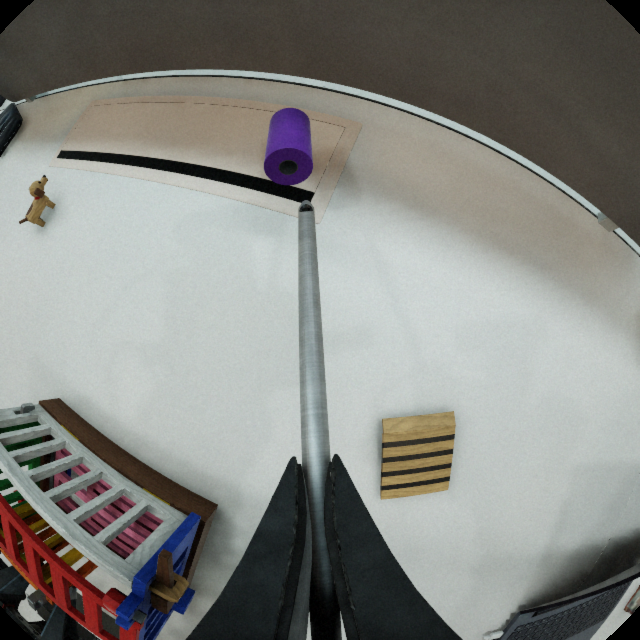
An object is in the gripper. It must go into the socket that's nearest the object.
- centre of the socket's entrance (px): [288, 167]
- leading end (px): [306, 203]
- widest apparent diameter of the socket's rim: 18 px
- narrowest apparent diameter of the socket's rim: 14 px
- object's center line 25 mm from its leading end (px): [307, 233]
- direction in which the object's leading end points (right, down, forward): [-0.05, -0.82, 0.57]
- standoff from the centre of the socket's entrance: 34.5 mm
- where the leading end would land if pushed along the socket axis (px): [304, 164]

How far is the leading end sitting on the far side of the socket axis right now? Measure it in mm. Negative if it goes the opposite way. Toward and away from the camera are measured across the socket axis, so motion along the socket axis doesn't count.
-1.9

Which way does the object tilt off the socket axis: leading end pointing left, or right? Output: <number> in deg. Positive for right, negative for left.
0.7

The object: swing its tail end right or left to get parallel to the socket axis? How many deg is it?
0.7 degrees right

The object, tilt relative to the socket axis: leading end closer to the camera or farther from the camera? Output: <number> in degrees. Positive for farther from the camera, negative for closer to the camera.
10.7

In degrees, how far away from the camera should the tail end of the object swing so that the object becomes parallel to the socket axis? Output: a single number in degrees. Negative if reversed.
10.7

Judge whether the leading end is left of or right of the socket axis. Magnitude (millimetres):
9.6 mm right

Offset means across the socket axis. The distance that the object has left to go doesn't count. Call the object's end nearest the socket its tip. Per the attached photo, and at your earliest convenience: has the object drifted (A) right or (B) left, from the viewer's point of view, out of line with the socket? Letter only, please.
A
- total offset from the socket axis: 9.8 mm
